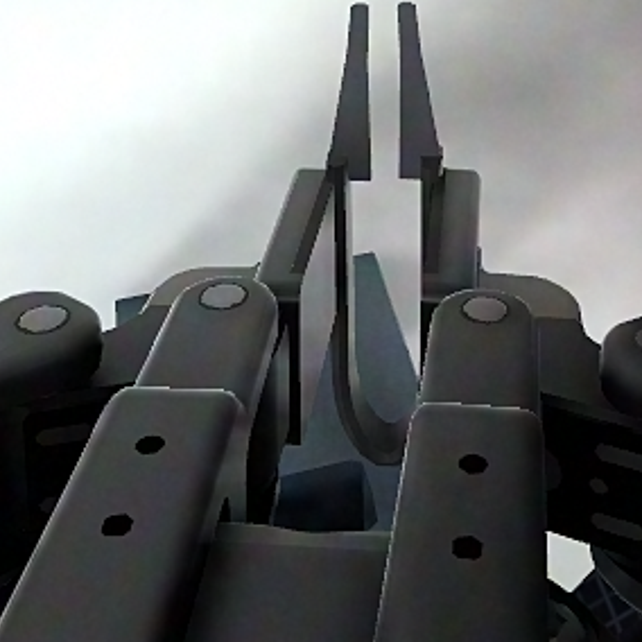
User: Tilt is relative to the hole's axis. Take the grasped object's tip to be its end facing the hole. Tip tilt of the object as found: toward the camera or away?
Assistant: As found, the tip is tilted 9.1° toward the camera.

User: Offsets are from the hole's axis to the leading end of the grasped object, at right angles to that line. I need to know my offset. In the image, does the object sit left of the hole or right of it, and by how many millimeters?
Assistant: Right of it, 14 mm

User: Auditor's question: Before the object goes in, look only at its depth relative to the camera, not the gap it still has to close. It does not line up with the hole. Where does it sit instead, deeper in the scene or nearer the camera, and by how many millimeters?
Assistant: Deeper in the scene, 4 mm

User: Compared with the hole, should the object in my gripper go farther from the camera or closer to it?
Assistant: It should go closer to the camera.

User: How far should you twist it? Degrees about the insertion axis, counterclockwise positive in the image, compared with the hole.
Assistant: +19.7

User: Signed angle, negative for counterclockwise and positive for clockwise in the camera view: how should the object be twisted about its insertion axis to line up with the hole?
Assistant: -19.7°
